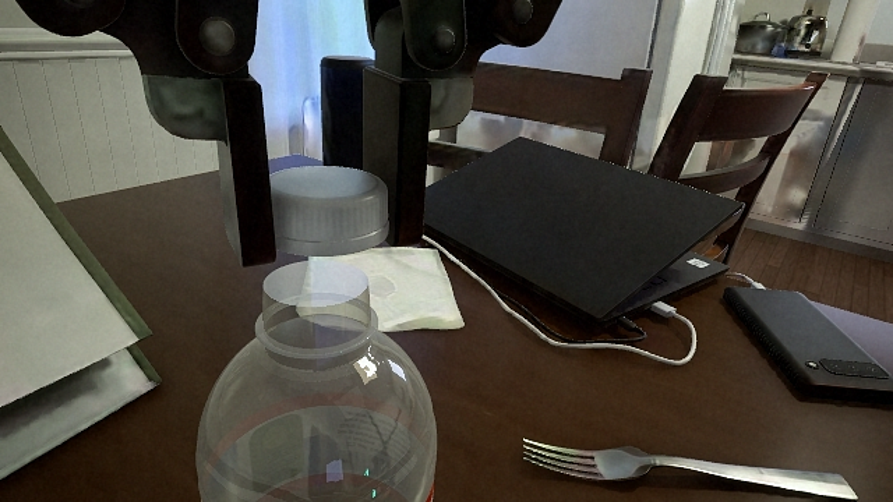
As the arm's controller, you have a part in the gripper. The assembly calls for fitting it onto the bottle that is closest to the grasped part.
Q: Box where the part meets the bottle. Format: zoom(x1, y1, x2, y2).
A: zoom(230, 150, 470, 390)
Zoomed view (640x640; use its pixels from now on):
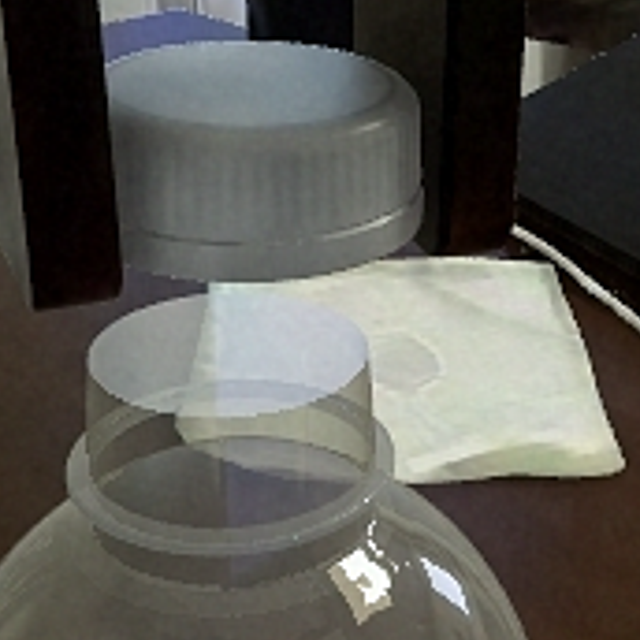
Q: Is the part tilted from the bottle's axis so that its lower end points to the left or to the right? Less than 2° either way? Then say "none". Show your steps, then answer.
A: Lower end at (252, 215)
10 mm back along its center line: (250, 102)
If it were straight, that would be at (249, 102)
The difference has a component of 0.4 px to the right
At about 12.41 px/mm, that's 0.4 / 12.41 = 0.0 mm
Its back end leans asin(0.0 / 10) = 0° that way
Answer: none
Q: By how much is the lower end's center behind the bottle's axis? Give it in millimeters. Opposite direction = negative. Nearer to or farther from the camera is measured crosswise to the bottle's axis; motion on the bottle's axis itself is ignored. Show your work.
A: Lower end at (252, 215), bottle at (230, 349)
Gap along the axis ≈ 13.6 mm
Pushed straight on, it lands at (255, 357)
Its miss has a component of 8.6 px toward the viewer
Scale that way ≈ 5.12 px/mm
Offset = 8.6 / 5.12 = 1.7 mm
Answer: -1.7
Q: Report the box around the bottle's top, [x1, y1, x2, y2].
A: [87, 291, 369, 417]
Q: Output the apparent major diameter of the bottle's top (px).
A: 283
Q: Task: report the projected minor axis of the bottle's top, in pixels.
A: 126
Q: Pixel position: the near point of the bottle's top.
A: (231, 418)
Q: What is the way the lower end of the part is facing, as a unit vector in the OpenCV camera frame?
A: [-0.07, 0.91, 0.40]
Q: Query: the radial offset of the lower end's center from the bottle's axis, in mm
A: 2.7
